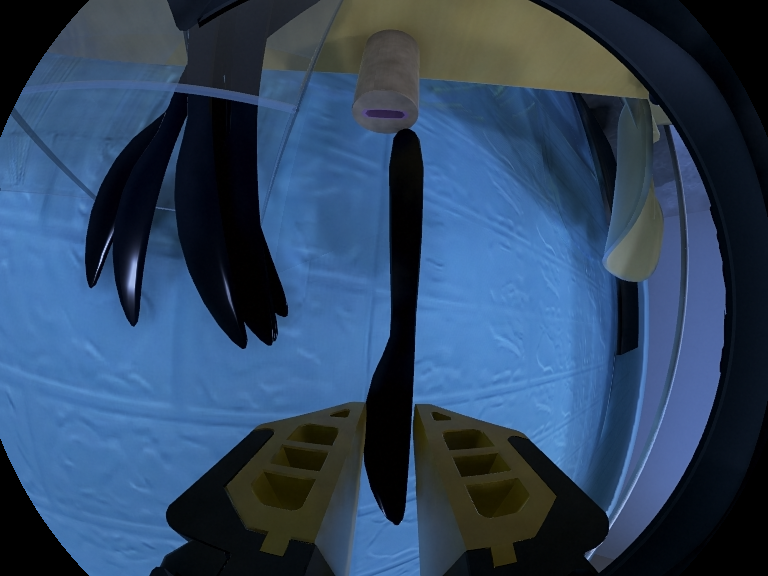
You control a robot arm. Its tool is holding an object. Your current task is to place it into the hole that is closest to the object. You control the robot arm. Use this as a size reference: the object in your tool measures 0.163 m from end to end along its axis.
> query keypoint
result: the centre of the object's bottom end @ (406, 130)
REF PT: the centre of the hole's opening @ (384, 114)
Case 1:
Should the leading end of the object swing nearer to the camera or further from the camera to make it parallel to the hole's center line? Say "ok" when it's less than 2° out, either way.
ok

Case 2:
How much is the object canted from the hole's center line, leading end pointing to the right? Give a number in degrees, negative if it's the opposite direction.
0

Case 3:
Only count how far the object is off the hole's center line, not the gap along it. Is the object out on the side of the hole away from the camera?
Yes

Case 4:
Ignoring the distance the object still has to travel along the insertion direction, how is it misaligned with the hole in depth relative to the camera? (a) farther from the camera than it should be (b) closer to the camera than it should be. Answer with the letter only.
a

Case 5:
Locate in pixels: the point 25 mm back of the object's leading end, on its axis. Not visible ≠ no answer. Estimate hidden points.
(405, 177)

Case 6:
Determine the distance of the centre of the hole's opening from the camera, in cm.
12.4 cm

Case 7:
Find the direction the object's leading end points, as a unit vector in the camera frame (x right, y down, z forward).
[0.06, -0.99, 0.16]

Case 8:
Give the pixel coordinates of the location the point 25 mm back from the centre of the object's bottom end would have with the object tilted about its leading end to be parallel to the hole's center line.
(404, 177)

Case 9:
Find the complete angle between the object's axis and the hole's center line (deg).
1
